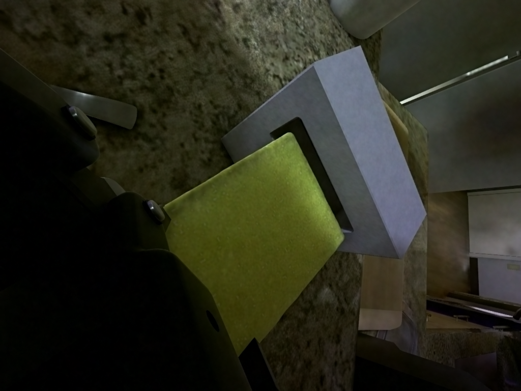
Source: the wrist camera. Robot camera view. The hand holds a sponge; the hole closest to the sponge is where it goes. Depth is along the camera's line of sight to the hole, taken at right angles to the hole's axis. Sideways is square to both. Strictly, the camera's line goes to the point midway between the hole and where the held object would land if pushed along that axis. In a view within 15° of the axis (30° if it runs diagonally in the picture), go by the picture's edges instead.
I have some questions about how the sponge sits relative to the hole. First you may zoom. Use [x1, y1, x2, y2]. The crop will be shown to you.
[160, 60, 420, 320]
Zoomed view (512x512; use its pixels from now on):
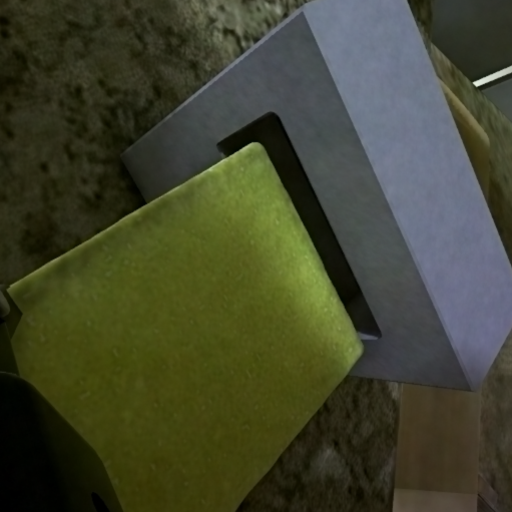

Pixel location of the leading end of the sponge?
[292, 253]

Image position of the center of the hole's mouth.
[298, 239]

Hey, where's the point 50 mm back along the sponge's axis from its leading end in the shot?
[171, 358]

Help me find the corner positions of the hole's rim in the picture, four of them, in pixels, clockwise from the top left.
[215, 143], [274, 108], [386, 340], [315, 337]

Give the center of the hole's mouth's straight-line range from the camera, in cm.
13.7 cm

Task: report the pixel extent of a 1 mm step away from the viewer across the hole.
2.3

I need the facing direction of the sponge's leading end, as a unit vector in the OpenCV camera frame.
[0.69, -0.52, 0.51]

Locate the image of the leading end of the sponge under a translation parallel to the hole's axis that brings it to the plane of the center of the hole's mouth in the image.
[302, 244]

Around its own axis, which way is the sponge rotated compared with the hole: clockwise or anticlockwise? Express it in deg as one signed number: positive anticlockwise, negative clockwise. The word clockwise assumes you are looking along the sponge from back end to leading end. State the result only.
1.0

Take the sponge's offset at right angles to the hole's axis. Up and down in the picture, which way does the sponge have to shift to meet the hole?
Up
